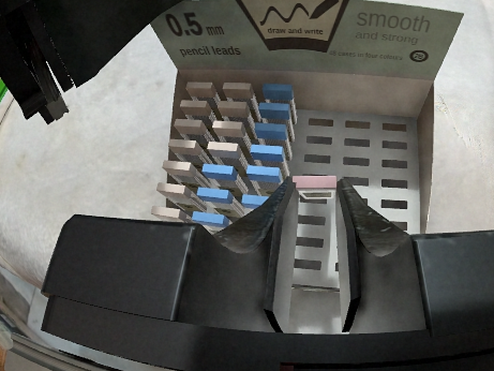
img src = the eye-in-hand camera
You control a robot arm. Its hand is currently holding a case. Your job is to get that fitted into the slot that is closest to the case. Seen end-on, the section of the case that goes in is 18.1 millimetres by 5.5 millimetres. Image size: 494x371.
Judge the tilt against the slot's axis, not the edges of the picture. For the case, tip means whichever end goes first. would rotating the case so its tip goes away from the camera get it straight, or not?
no
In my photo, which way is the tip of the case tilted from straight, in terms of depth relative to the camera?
Away from the camera
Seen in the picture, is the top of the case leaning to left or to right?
left
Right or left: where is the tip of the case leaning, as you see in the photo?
right
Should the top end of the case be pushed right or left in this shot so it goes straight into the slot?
Right.
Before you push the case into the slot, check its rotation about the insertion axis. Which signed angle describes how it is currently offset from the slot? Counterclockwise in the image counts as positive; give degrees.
+5°
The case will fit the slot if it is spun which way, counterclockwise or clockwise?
clockwise
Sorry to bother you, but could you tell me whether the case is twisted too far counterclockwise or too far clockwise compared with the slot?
Counterclockwise
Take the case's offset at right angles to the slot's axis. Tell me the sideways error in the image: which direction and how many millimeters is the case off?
Right, 4.1 mm
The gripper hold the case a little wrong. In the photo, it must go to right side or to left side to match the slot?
Left side
